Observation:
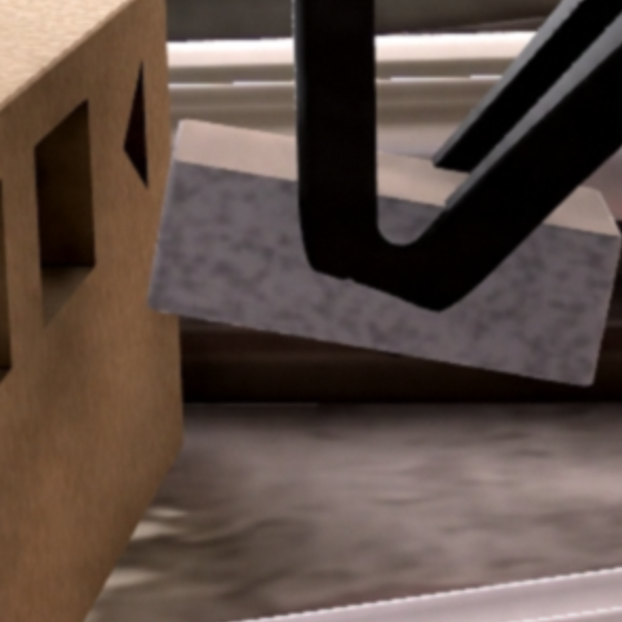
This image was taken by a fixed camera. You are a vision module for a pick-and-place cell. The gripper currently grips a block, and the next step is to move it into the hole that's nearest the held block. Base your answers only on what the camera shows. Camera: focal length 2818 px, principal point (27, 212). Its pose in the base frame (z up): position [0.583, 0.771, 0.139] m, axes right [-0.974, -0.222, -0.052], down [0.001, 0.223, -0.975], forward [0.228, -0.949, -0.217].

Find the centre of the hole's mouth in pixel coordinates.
(66, 209)
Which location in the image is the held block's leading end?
(163, 210)
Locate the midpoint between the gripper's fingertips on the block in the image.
(351, 317)
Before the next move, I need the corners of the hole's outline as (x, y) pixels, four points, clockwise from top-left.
(33, 146), (87, 96), (95, 265), (43, 329)
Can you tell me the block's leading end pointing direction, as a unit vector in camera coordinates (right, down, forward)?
[-0.98, -0.17, 0.06]
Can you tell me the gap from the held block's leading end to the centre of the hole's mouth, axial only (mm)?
13 mm
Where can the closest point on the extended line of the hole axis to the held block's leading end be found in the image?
(163, 209)
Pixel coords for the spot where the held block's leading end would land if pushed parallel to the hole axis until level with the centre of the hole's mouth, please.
(66, 210)
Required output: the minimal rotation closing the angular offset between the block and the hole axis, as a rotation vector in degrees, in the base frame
[0, 12, -7]
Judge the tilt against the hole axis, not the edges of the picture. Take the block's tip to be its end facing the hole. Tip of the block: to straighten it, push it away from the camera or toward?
Away
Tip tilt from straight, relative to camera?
10° toward the camera.
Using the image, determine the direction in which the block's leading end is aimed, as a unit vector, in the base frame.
[0.97, 0.13, 0.20]
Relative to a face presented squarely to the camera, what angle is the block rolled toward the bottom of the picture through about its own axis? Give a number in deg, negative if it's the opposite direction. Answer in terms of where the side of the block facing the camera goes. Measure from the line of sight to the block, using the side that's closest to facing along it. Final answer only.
13
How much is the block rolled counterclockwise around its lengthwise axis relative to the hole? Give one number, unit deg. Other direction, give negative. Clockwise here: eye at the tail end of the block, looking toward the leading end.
-1
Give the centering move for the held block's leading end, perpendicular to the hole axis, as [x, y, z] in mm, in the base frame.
[0.0, 0.0, 0.2]
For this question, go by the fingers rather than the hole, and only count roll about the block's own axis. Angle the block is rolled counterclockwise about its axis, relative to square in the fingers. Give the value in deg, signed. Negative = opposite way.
-1
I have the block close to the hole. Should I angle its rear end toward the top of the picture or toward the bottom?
Top
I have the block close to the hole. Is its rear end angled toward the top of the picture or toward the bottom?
Bottom
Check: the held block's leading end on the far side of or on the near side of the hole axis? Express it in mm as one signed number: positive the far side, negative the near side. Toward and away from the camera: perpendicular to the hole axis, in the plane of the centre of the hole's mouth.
0
